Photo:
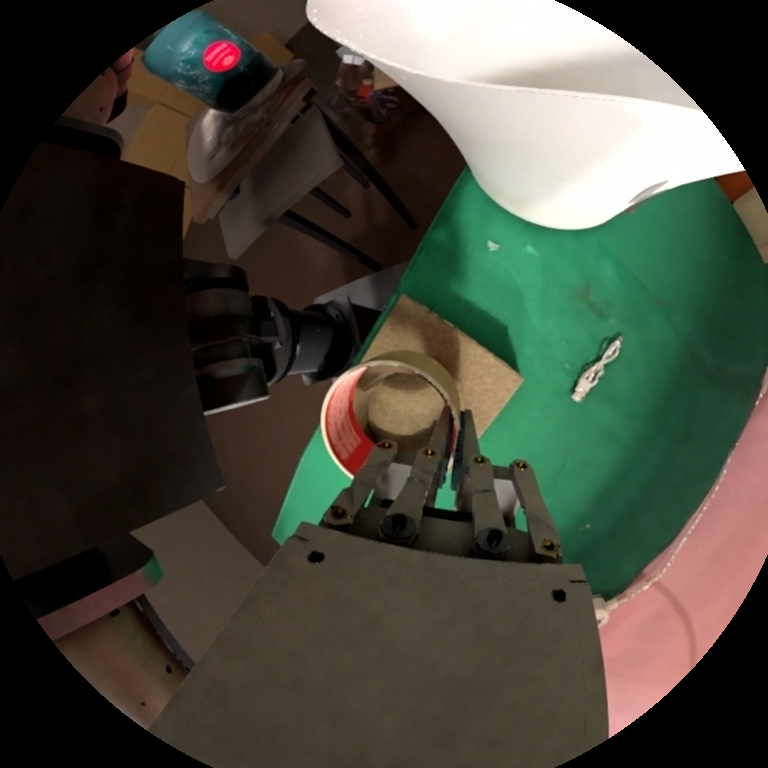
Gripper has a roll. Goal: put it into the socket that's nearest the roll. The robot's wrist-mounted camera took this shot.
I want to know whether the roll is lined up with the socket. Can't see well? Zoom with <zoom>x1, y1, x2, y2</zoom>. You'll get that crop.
<zoom>290, 290, 560, 560</zoom>
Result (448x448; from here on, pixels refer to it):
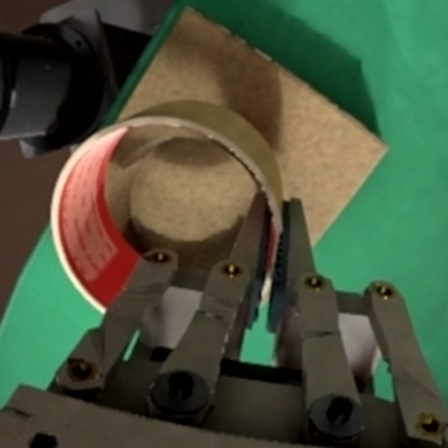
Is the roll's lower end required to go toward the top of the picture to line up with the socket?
No
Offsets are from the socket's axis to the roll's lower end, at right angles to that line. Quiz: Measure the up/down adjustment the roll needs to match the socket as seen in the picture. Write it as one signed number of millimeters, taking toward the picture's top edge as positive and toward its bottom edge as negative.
-20 mm
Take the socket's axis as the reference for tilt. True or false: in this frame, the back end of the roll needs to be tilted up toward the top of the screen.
True
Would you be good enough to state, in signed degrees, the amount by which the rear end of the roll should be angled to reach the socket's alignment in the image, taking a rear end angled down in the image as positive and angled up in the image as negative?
-5.8°
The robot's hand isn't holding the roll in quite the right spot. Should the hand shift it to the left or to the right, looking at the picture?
It should shift it to the left.
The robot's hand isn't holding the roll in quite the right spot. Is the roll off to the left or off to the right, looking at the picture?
It's off to the right.
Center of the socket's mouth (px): (181, 221)
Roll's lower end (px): (188, 193)
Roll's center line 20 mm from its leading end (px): (178, 209)
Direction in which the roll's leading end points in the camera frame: [0.25, -0.22, 0.94]
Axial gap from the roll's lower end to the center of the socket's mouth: 2.4 cm
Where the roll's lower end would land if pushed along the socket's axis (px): (204, 184)
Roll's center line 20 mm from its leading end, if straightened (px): (171, 203)
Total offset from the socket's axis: 2.3 cm
